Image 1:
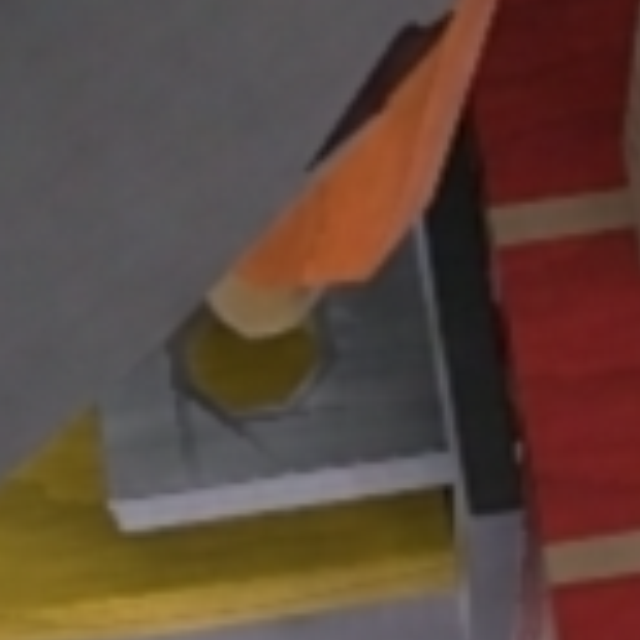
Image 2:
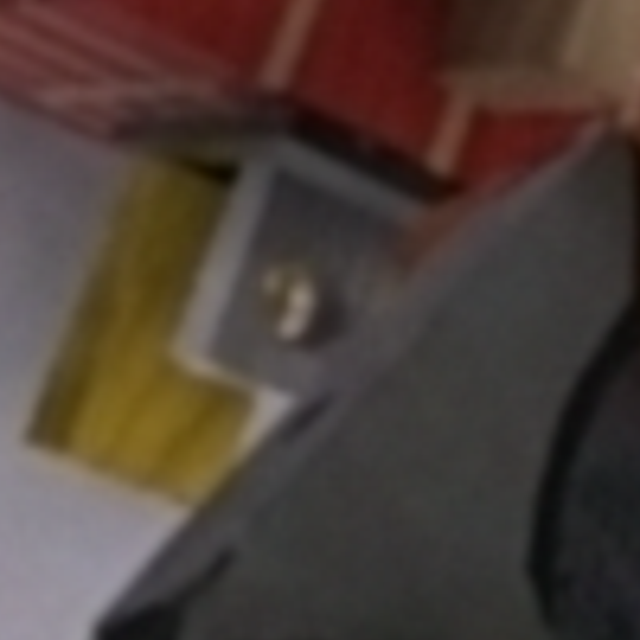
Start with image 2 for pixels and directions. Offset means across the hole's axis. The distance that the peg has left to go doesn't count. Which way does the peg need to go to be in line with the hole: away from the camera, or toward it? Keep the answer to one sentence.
It needs to go toward the camera.
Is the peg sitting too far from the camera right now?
Yes
